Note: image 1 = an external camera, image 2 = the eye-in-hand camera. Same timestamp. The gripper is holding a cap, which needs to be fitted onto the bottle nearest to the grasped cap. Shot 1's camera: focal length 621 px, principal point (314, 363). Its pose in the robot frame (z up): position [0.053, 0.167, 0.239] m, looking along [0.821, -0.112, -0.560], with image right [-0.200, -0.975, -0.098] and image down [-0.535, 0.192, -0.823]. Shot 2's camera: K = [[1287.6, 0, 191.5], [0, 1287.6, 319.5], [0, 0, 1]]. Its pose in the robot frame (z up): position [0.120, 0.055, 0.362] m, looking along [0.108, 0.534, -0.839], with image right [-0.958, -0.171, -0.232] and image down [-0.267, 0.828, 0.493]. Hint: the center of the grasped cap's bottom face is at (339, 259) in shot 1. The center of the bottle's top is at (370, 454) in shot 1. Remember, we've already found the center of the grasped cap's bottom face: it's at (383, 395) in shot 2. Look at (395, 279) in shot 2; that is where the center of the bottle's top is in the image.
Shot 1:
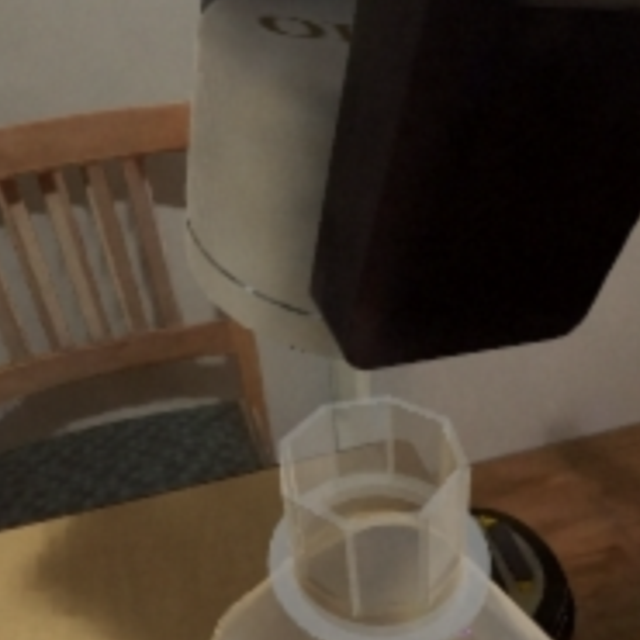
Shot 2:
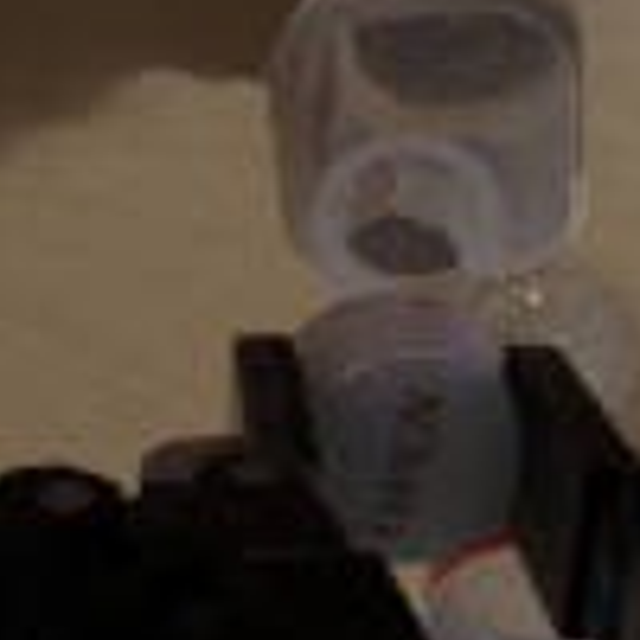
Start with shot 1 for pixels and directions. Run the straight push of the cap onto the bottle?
No. Swing the cap's rear end 14 degrees left and 9 degrees farther from the camera, pivoting on its leading end. Move the cap 1.9 mm right and 2.3 mm farther from the camera. Then slide it straight on.

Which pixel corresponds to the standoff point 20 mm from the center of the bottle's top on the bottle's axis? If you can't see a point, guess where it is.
(362, 325)

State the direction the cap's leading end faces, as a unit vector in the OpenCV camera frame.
[-0.15, 0.72, 0.68]

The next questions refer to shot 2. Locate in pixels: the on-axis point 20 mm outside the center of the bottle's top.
(382, 343)

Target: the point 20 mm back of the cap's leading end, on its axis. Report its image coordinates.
(406, 460)

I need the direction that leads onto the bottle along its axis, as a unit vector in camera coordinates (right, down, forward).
[0.23, -0.49, 0.84]

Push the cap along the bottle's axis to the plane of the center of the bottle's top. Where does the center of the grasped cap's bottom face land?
(403, 294)

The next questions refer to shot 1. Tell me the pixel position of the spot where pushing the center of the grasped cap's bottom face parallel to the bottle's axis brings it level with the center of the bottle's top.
(356, 467)
